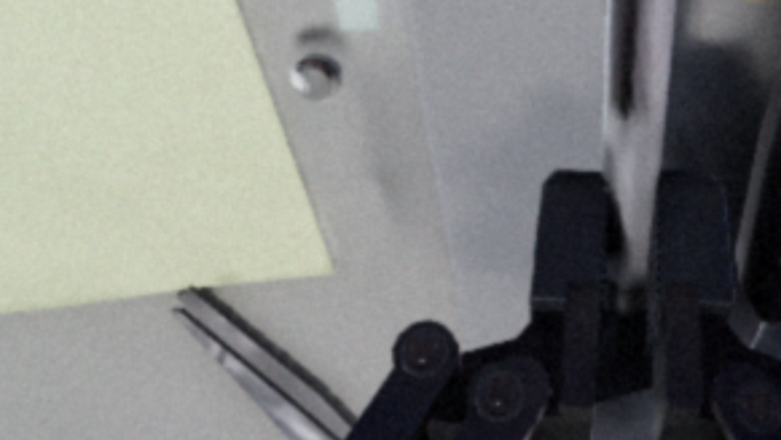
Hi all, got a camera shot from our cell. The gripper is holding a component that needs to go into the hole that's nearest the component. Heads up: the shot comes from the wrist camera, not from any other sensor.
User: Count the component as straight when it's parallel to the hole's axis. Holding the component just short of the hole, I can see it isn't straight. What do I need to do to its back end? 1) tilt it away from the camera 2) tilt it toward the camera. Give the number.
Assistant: 2
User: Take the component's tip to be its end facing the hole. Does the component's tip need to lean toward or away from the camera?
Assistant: It needs to lean away from the camera.
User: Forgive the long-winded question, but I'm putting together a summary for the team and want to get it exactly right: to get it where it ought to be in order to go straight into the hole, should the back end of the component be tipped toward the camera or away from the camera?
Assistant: Toward
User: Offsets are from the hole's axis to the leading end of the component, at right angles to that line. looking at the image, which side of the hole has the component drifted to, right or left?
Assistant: left
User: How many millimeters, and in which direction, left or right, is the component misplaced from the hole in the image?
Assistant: 2 mm, left
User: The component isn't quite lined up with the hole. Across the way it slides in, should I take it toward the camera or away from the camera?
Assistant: toward
